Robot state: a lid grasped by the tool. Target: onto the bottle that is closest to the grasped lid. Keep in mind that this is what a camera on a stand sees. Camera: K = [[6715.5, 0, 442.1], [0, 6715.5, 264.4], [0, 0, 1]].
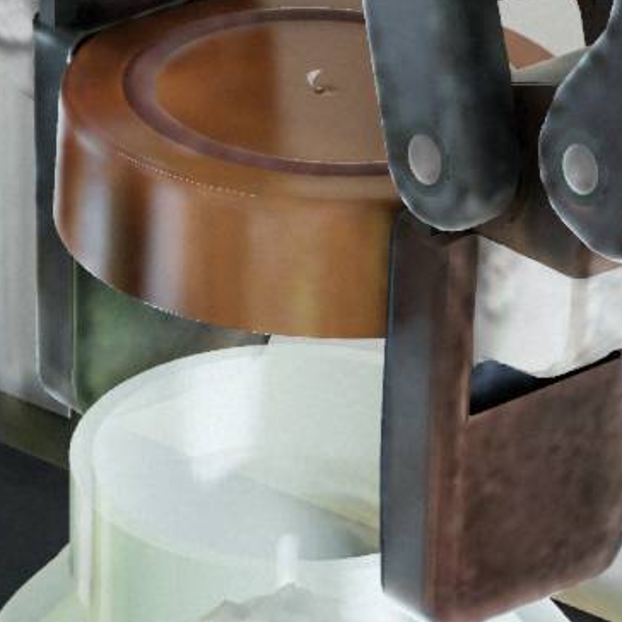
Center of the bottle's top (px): (296, 455)
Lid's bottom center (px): (319, 222)
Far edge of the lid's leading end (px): (320, 113)
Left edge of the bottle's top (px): (66, 450)
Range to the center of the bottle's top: 57.0 cm
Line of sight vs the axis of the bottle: 60°
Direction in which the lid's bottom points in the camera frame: [-0.06, 0.90, 0.42]
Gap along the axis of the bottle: 21 mm
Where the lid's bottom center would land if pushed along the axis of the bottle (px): (315, 435)
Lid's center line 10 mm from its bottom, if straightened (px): (321, 116)
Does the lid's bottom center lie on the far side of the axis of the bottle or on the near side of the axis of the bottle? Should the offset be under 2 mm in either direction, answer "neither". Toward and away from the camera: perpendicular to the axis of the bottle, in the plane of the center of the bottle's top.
Far side
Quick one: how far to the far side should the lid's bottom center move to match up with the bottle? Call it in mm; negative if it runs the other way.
-3
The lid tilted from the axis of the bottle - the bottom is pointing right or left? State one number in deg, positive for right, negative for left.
-2
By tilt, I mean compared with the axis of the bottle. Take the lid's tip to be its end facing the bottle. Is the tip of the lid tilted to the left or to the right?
The tip is tilted to the left.
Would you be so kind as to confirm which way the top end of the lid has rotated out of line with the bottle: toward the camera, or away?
Away
